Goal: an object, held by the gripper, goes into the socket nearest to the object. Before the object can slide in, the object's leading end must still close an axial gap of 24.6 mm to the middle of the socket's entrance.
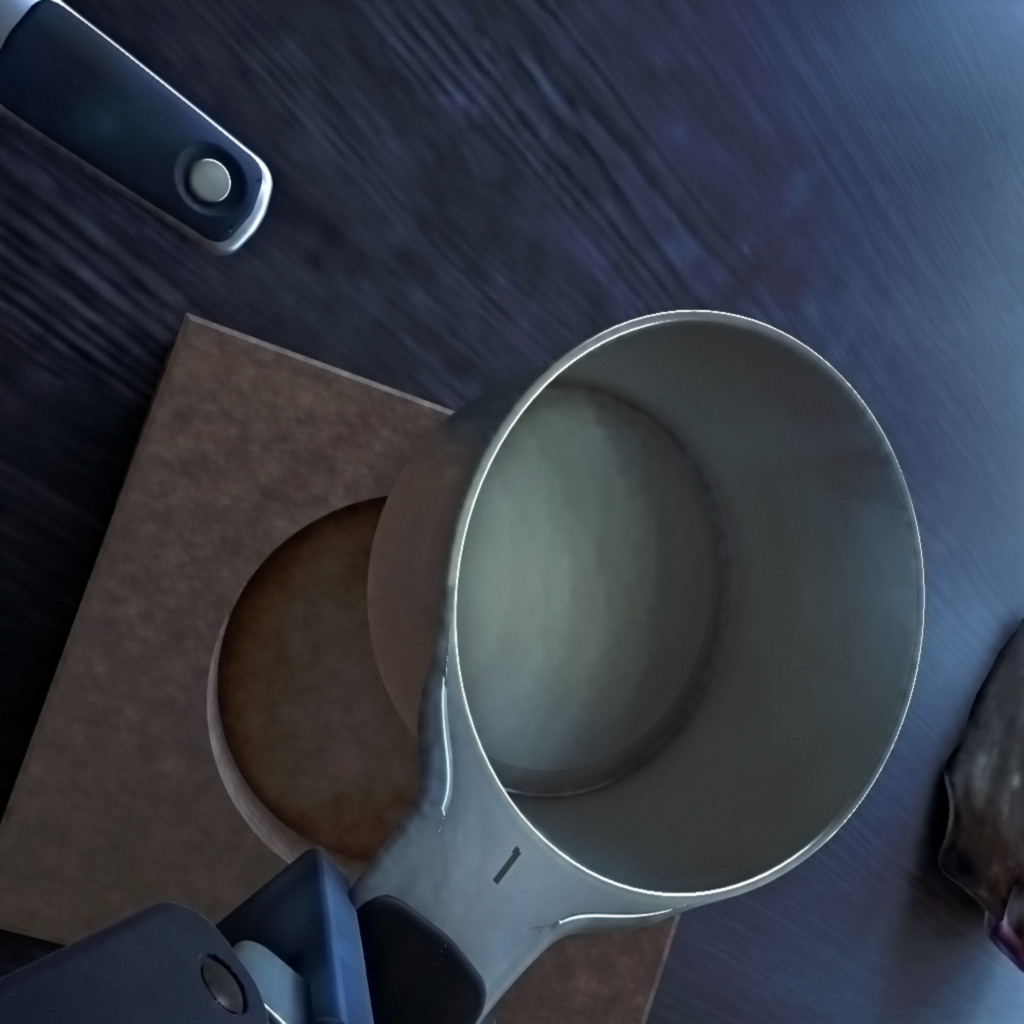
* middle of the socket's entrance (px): (417, 696)
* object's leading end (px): (563, 588)
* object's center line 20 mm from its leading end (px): (623, 594)
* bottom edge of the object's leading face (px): (565, 798)
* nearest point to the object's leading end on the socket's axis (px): (430, 720)
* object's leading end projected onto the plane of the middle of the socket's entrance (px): (535, 579)
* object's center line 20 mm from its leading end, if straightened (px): (591, 597)
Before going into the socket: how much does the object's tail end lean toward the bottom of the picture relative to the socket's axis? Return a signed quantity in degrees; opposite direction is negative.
-1
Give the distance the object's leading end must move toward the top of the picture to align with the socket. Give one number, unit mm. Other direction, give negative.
-23.7
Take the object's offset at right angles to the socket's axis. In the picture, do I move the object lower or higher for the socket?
Move it lower in the picture.
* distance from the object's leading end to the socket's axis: 34.3 mm
